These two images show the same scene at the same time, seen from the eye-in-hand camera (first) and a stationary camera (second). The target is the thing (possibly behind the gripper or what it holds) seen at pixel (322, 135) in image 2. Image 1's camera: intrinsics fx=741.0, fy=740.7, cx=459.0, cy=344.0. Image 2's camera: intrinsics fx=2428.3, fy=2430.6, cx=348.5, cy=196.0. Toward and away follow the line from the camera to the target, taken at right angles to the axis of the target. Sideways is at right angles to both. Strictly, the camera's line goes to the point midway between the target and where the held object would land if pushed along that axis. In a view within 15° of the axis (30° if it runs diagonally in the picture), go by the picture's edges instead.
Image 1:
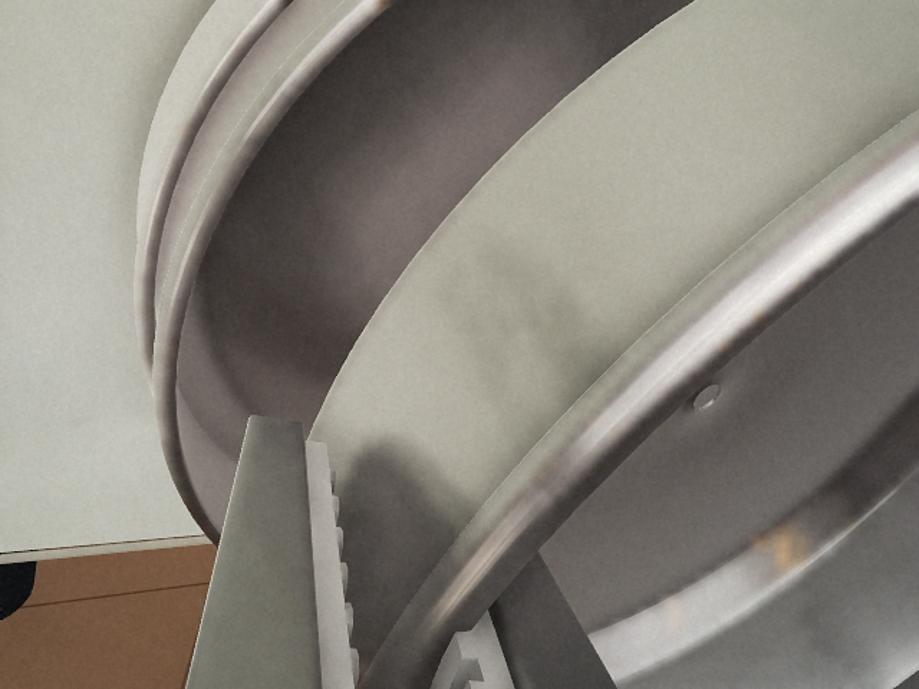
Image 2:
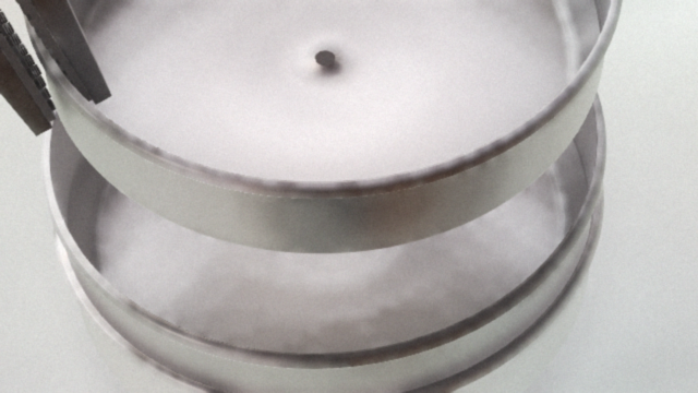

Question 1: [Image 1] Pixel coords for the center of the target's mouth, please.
x=596, y=344
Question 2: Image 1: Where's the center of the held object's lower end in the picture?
x=700, y=390
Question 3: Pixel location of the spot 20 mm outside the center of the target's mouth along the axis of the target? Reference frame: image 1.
x=661, y=411
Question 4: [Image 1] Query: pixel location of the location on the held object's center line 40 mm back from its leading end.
x=897, y=584
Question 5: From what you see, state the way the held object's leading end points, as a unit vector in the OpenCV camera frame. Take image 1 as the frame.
[-0.43, -0.60, 0.67]
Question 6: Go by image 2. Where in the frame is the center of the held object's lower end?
x=325, y=62
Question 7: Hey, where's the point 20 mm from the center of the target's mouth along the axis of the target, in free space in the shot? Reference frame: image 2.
x=319, y=85
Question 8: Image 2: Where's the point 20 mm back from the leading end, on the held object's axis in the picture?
x=323, y=11
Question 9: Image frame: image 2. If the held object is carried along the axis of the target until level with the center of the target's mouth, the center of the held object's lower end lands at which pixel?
x=328, y=117
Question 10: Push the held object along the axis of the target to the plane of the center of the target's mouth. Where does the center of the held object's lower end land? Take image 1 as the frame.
x=625, y=319
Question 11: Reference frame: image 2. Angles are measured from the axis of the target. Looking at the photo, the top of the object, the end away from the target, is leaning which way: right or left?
right
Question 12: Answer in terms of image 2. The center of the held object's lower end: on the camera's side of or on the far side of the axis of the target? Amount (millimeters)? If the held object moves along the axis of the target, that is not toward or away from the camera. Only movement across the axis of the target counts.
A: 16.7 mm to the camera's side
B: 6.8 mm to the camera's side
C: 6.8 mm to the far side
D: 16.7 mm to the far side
C
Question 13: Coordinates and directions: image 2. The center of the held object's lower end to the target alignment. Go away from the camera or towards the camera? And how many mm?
Towards, 6.8 mm
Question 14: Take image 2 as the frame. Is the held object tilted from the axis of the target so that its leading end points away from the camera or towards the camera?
Away
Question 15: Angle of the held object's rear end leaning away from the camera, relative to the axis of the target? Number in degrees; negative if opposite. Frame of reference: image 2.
-2
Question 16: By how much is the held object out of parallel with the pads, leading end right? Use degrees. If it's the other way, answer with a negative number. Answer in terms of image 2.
-17
